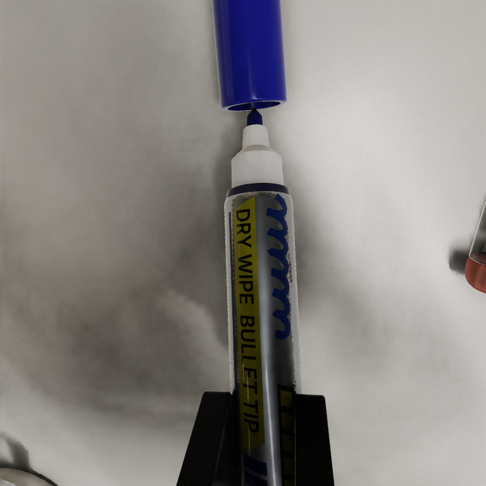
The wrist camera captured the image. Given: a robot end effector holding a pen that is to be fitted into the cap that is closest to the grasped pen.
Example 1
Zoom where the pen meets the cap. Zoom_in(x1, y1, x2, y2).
zoom_in(190, 70, 330, 210)
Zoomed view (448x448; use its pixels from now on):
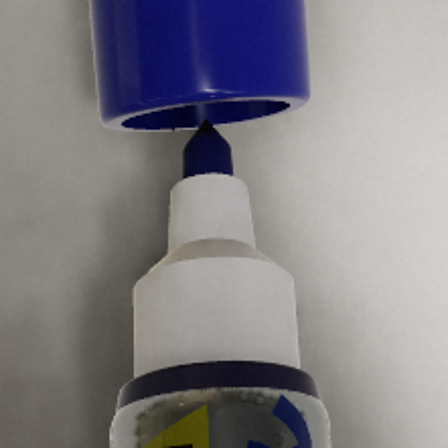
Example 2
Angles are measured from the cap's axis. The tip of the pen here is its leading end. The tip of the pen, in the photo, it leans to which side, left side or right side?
right
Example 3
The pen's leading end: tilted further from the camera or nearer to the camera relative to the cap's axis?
further
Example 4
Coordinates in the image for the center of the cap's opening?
(205, 115)
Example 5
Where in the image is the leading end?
(205, 118)
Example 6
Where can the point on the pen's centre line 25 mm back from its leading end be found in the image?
(217, 387)
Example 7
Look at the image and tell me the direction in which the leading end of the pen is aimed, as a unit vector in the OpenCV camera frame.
[-0.04, -1.00, 0.07]
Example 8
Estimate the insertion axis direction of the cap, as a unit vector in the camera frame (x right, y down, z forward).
[-0.10, -0.94, -0.32]
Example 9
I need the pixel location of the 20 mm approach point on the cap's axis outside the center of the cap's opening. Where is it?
(222, 339)
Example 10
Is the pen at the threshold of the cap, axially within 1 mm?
yes
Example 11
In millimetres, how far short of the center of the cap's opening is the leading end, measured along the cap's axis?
0 mm
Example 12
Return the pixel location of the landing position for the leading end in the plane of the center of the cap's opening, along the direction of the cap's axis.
(205, 116)
